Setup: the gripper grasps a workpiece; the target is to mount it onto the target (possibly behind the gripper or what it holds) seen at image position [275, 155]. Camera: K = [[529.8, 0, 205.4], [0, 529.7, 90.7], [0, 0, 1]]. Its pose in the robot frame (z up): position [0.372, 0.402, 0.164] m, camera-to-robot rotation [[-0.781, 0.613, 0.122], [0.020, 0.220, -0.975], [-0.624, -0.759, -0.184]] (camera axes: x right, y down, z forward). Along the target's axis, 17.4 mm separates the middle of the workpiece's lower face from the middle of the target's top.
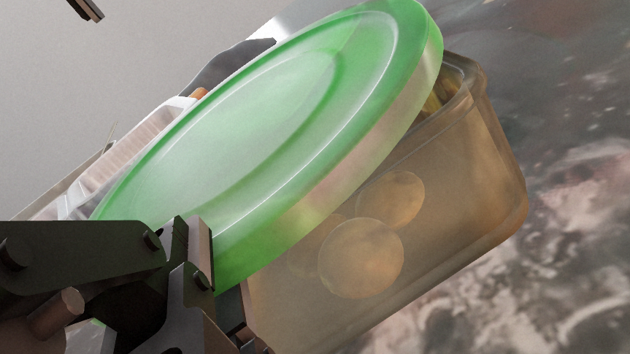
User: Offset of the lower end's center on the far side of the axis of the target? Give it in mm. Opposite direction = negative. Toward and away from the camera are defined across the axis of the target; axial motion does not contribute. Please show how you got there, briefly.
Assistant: Lower end at (242, 146), target at (275, 155)
Gap along the axis ≈ 17.4 mm
Pushed straight on, it lands at (265, 174)
Its miss has a component of 8.1 px nearer to the camera
Scale that way ≈ 0.75 px/mm
Offset = 8.1 / 0.75 = 10.8 mm
So: -10.8
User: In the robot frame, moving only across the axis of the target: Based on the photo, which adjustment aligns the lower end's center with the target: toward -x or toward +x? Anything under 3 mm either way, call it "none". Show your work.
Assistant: Move to the right ≈ 9.8 mm, along [-0.99, -0.12, 0.00]
Move further from the camera ≈ 10.7 mm, along [0.12, -0.99, 0.00]
x: 9.8 × -0.99 + 10.7 × 0.12 = -8.4 mm
So: -x
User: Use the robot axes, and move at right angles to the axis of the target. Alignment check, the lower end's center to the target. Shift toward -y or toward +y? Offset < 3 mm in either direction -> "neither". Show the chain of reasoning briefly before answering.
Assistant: Move to the right ≈ 9.8 mm, along [-0.99, -0.12, 0.00]
Move further from the camera ≈ 10.7 mm, along [0.12, -0.99, 0.00]
y: 9.8 × -0.12 + 10.7 × -0.99 = -11.8 mm
So: -y
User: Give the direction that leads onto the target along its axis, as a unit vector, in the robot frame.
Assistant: [0.00, 0.00, -1.00]
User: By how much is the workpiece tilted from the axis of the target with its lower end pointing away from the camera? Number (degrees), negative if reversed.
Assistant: 0
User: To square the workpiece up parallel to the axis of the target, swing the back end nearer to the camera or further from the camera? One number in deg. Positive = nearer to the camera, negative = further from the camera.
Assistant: 0
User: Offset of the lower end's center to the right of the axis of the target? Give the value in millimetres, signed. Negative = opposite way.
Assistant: -9.8
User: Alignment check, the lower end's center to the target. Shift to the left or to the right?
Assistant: Right
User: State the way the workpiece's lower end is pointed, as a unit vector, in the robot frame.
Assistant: [0.00, -0.01, -1.00]
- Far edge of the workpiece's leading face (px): (214, 108)
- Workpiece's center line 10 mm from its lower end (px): (229, 131)
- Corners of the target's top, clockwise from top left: (149, 201), (382, 25), (508, 69), (115, 349)
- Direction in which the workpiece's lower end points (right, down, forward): [0.62, 0.76, 0.19]
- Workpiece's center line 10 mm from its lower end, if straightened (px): (229, 130)
